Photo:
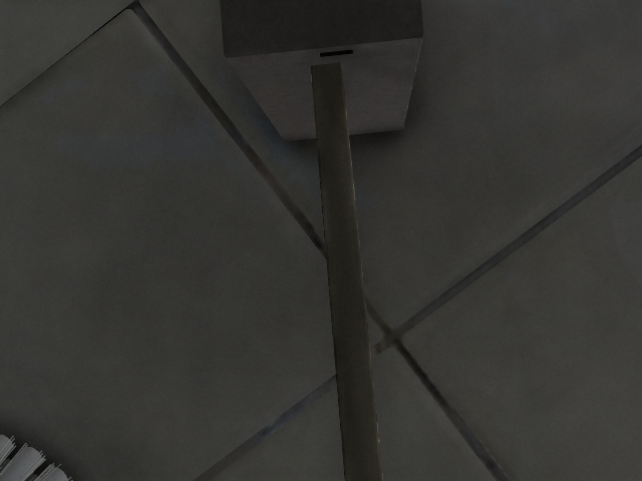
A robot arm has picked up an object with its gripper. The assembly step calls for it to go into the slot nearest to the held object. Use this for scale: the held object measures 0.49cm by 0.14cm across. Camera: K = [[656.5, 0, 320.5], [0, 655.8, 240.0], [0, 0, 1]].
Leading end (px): (326, 66)
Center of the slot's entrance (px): (336, 53)
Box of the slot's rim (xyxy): [318, 49, 353, 57]
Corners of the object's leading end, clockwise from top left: (310, 65), (341, 62), (342, 66), (310, 70)
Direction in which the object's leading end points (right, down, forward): [-0.08, -0.95, 0.29]
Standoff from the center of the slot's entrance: 3 mm
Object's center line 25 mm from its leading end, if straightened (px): (339, 226)

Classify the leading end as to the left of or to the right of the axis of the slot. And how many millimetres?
2 mm left

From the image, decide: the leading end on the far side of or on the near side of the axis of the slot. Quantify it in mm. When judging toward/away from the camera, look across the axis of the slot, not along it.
4 mm to the near side

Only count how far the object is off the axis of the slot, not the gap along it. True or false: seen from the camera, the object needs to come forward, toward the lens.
False

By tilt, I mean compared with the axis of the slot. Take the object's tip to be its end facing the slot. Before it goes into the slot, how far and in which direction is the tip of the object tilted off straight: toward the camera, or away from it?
14° away from the camera

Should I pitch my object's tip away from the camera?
No.

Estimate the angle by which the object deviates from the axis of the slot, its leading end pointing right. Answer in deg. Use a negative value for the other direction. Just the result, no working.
-1

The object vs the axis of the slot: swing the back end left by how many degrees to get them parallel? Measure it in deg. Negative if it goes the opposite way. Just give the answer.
1
